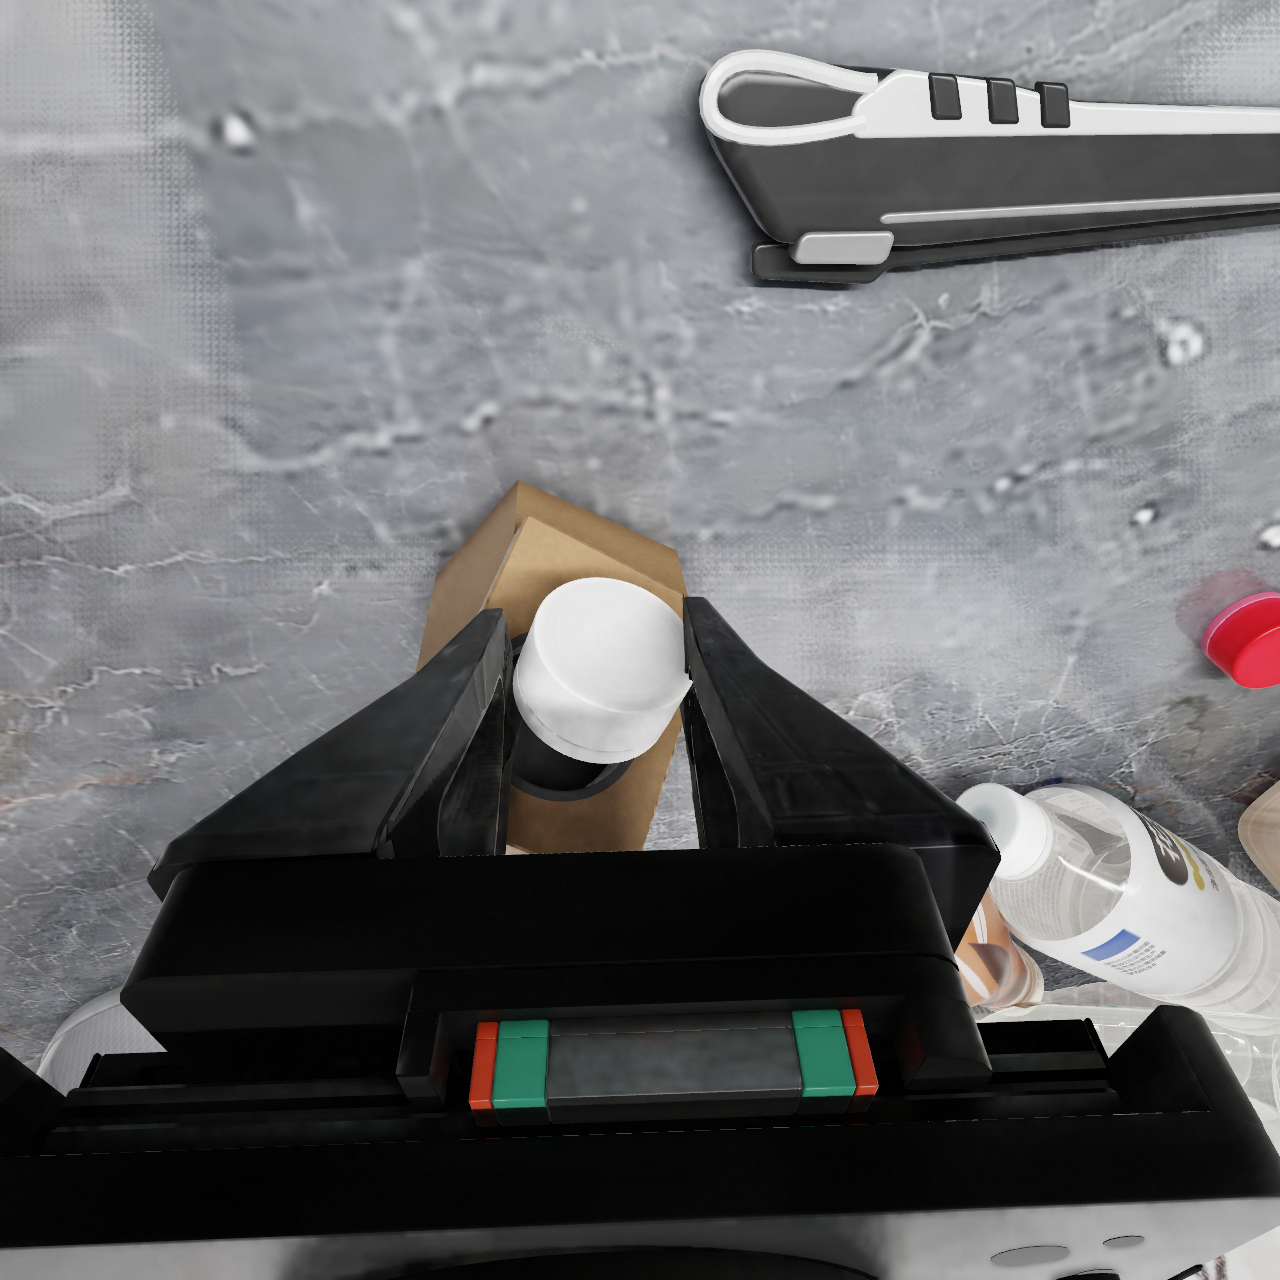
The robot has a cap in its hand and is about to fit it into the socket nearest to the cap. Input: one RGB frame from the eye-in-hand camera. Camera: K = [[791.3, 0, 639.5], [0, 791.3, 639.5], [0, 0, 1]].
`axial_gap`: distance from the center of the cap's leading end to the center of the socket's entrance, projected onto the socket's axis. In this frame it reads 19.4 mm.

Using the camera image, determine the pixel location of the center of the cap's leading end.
(592, 693)

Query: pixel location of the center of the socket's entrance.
(562, 711)

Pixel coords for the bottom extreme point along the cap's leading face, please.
(599, 764)

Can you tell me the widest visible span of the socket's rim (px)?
157

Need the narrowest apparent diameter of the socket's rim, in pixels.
147

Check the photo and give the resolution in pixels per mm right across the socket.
4.5

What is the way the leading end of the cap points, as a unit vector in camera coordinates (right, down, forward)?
[-0.32, 0.60, 0.73]

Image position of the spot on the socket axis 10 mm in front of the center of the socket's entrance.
(576, 701)

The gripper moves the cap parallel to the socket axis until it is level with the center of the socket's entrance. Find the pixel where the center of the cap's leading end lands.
(562, 713)

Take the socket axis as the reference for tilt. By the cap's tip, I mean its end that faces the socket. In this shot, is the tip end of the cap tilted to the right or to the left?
It's tilted to the right.

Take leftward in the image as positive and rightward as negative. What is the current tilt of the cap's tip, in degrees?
-2.2°

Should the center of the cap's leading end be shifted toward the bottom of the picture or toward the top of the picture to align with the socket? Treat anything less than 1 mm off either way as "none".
none

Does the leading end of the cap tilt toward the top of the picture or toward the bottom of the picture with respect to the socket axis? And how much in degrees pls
20.4° down

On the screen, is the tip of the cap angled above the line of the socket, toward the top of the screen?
No
